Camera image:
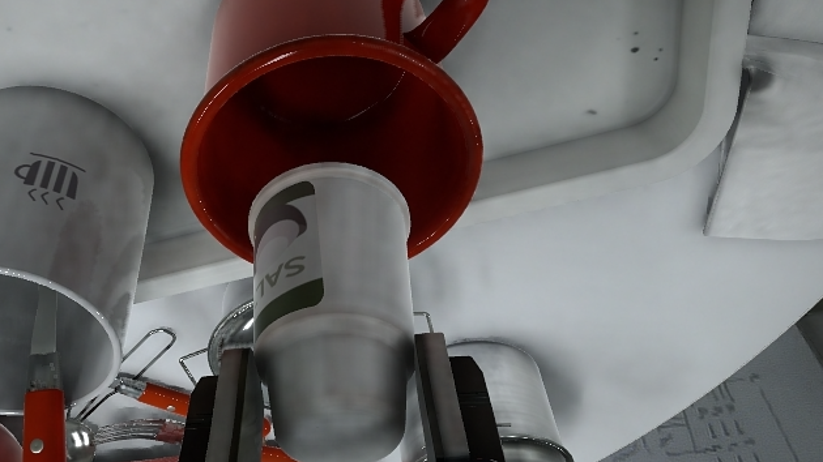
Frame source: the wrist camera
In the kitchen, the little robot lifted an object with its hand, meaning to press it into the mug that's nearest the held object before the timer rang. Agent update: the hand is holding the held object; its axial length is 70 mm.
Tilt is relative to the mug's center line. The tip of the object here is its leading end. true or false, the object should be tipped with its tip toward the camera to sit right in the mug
false
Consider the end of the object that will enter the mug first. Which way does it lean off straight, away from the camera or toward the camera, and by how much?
Toward the camera, 2°
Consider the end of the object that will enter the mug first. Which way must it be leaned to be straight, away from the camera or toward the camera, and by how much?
Away from the camera, 2°
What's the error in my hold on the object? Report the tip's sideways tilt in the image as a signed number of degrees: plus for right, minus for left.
2°
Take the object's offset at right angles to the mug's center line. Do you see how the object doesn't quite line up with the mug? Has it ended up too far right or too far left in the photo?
It's ended up too far left.
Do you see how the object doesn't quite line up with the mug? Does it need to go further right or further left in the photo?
It needs to go further right.
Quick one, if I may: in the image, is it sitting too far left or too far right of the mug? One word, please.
left
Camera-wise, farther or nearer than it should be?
Nearer
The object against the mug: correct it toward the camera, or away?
away
